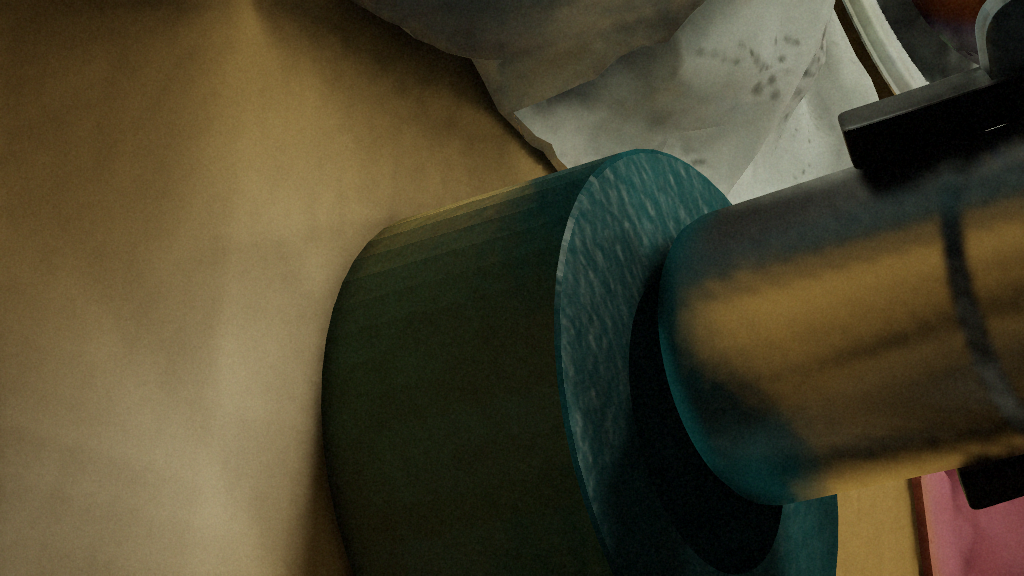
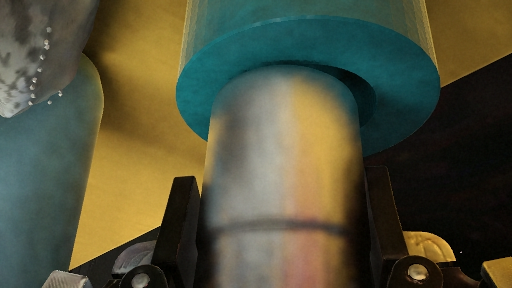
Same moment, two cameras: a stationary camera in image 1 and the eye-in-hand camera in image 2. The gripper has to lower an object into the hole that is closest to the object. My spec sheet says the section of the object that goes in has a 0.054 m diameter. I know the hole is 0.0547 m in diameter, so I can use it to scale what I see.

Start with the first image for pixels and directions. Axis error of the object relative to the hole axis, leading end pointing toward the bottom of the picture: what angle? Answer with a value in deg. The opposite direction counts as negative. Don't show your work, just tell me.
1
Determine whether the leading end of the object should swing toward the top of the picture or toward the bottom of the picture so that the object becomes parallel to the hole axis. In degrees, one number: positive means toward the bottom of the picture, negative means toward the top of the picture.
-1
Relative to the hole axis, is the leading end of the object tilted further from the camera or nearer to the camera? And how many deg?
0 deg
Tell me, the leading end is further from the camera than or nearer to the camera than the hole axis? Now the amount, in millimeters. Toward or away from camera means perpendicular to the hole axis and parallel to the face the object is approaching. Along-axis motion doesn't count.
further, 5.6 mm
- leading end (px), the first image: (722, 364)
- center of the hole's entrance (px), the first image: (709, 420)
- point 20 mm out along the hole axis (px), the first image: (810, 396)
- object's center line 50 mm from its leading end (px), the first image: (981, 296)
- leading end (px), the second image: (284, 103)
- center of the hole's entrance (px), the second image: (304, 108)
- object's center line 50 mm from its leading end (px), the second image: (282, 232)
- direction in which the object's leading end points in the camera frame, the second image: [0.04, -0.87, 0.50]
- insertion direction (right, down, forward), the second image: [0.03, -0.87, 0.49]
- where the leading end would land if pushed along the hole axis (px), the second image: (284, 98)
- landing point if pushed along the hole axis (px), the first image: (711, 367)
